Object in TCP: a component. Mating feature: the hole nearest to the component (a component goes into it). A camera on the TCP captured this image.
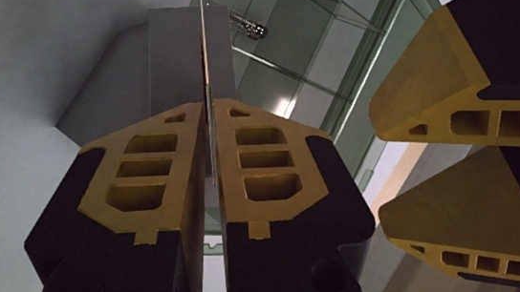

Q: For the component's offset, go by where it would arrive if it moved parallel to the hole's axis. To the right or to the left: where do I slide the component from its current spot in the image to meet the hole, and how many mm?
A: To the left, 0.7 mm

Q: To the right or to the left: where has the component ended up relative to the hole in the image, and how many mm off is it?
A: To the right, 0.7 mm

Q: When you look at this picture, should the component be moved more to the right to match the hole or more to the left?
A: left

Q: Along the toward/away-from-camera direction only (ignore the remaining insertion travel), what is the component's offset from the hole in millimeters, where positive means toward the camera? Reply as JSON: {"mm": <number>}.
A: {"mm": 24.2}
